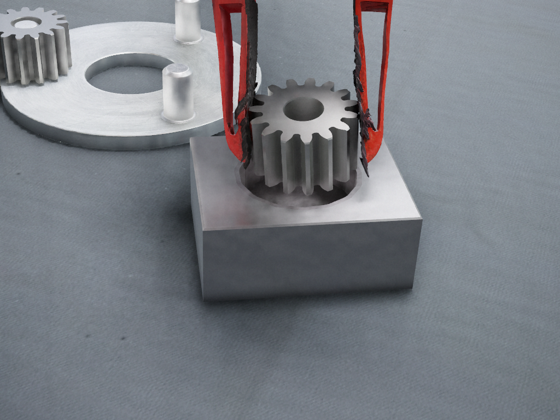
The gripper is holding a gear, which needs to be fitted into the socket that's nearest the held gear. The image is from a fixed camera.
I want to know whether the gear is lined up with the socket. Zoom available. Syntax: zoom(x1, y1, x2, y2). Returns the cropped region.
zoom(170, 30, 430, 290)
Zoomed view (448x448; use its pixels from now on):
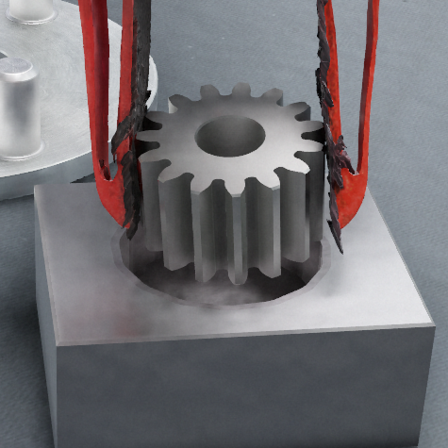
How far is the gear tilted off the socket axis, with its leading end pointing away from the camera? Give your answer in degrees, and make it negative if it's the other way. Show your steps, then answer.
If it were straight, the gear would be seen about 59° from end-on
It's seen about 51° from end-on
Its back end leans 59 - 51 = 8° toward the camera, so its leading end points away from the camera
=> 8
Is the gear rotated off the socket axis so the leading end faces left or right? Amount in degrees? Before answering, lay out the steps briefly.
Leading end at (233, 225)
20 mm back along its center line: (230, 155)
If it were straight, that would be at (237, 148)
The difference has a component of 6.8 px left
At about 4.48 px/mm, that's 6.8 / 4.48 = 1.5 mm
Its back end leans asin(1.5 / 20) = 4° that way, so its leading end points right
=> Right, 4°
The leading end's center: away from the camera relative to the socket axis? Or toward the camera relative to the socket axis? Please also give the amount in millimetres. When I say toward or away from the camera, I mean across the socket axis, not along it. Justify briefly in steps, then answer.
Leading end at (233, 225), socket at (221, 248)
Gap along the axis ≈ 4.4 mm
Pushed straight in, it lands at (232, 241)
Its miss has a component of 7.5 px away from the camera
Scale that way ≈ 2.26 px/mm
Offset = 7.5 / 2.26 = 3.3 mm
=> Away, 3.3 mm
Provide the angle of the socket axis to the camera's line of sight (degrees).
58°
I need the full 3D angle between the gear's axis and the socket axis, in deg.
9°
